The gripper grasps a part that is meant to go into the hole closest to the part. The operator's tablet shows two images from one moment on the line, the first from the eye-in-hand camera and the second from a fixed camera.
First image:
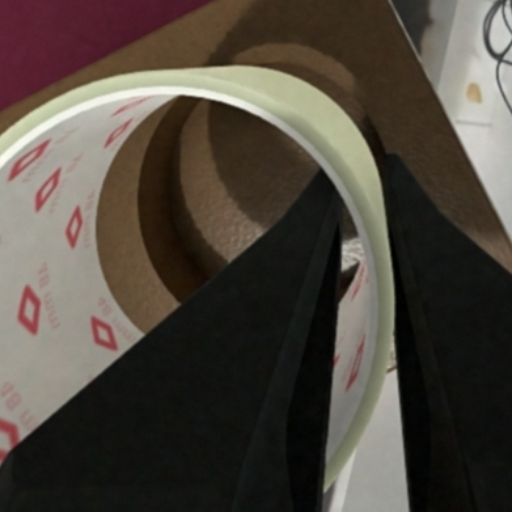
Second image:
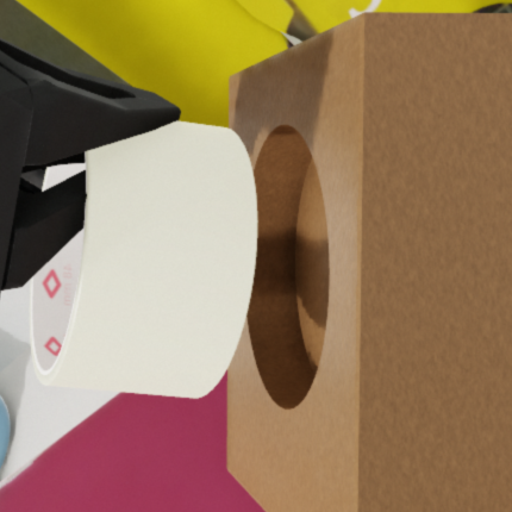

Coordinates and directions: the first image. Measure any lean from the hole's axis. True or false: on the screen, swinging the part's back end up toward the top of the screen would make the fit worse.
False
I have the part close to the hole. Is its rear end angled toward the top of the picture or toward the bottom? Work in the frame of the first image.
Bottom
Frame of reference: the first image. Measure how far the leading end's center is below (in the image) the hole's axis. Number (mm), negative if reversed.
0.3
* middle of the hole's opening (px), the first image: [260, 192]
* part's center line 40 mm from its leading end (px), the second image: [81, 248]
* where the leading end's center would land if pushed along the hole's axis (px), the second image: [281, 261]
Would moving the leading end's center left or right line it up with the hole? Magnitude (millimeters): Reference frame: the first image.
left, 2.0 mm
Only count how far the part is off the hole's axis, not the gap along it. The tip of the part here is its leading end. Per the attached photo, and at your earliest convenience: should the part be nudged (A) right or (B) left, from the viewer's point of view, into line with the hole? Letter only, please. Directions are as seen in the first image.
B
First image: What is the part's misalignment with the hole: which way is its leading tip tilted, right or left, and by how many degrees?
Left, 9 degrees
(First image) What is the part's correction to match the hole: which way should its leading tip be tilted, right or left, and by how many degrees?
Right, 9 degrees
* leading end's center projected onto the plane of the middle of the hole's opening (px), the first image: [266, 193]
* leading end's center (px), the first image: [234, 216]
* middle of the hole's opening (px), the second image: [280, 266]
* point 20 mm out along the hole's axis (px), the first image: [234, 210]
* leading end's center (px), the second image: [204, 262]
